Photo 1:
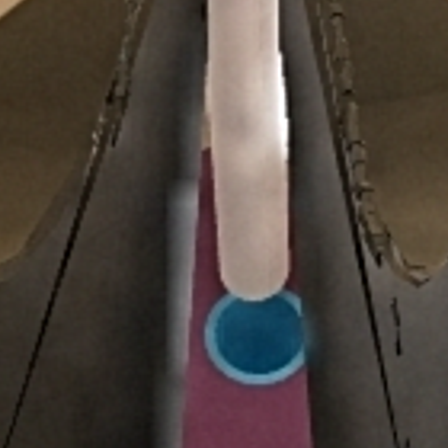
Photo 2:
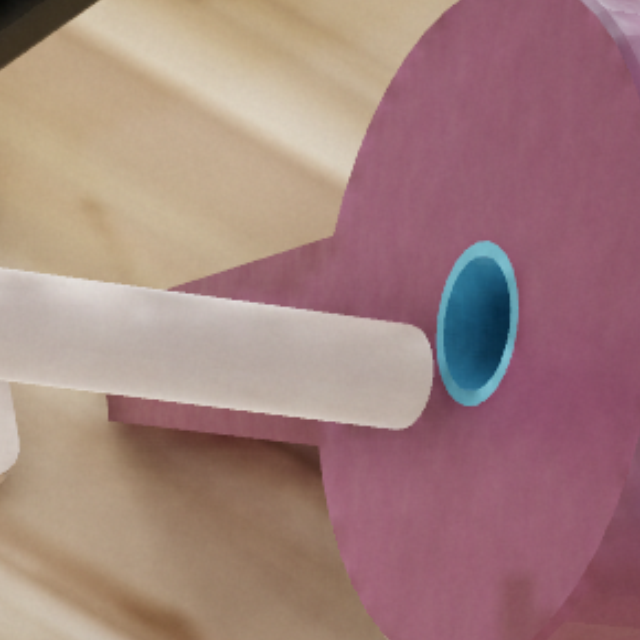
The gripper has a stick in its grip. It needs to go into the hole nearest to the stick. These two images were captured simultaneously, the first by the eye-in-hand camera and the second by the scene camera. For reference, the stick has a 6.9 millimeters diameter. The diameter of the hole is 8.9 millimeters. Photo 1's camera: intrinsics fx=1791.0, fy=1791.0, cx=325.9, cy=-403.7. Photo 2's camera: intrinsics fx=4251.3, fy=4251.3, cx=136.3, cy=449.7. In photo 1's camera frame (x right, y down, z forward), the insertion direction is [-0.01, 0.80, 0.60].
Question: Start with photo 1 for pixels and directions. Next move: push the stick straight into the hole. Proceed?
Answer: No. Move the stick 5 mm to the near side. Then push it straight in.
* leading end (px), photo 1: (254, 270)
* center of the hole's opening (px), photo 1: (259, 332)
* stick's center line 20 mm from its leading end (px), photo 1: (249, 155)
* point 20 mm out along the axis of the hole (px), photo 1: (257, 213)
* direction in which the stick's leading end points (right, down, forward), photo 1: [0.00, 0.78, 0.62]
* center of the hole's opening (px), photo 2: (476, 323)
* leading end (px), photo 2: (408, 377)
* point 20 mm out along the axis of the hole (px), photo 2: (202, 290)
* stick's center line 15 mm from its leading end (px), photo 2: (208, 351)
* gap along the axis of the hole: 3 mm
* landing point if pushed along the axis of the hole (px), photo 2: (446, 381)
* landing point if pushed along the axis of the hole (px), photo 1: (254, 286)
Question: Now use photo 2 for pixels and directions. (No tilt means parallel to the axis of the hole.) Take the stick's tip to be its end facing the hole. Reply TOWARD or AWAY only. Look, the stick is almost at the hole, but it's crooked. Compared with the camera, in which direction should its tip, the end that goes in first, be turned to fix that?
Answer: TOWARD
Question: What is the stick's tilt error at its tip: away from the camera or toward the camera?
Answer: The tip is off by 2° away from the camera.
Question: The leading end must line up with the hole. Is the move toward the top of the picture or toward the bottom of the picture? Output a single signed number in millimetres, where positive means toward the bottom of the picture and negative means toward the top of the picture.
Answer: -4
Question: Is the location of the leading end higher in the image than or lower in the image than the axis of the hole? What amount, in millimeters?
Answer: 4 mm lower
